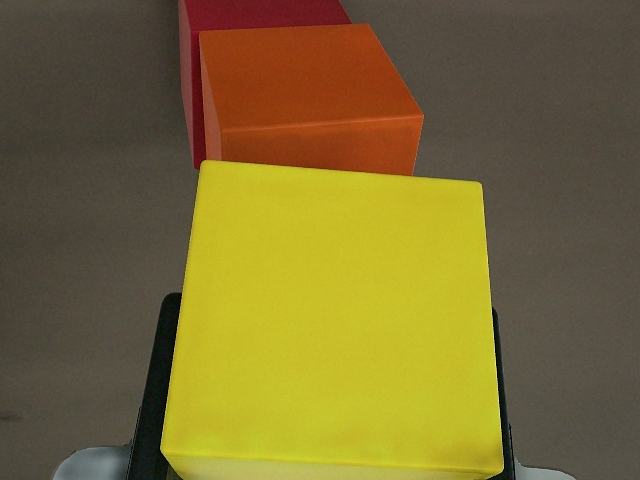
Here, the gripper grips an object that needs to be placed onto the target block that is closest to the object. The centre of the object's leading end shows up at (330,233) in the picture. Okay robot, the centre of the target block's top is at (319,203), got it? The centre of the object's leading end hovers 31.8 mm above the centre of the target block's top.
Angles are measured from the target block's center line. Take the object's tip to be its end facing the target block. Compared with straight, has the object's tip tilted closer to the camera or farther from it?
Closer to the camera.

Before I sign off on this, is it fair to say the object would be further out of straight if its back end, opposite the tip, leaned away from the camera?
Yes
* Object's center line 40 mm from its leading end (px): (322,434)
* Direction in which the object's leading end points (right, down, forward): [0.04, -0.89, 0.45]

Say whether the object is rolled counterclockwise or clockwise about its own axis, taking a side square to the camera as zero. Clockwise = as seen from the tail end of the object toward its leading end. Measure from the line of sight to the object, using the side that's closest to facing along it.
Clockwise
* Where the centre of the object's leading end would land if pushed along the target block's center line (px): (298,142)

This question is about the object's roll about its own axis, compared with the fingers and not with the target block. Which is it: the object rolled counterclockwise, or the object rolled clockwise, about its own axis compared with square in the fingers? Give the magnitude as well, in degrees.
Clockwise, 5.6°

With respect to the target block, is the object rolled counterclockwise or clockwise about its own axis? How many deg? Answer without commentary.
Counterclockwise, 0.7°

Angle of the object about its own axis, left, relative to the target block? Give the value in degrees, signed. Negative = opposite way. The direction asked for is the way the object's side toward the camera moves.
0.7

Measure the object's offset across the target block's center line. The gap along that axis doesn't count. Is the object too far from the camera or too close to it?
Too close to the camera, by 21 mm.

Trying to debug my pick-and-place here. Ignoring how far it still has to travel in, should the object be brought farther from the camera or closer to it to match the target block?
Farther
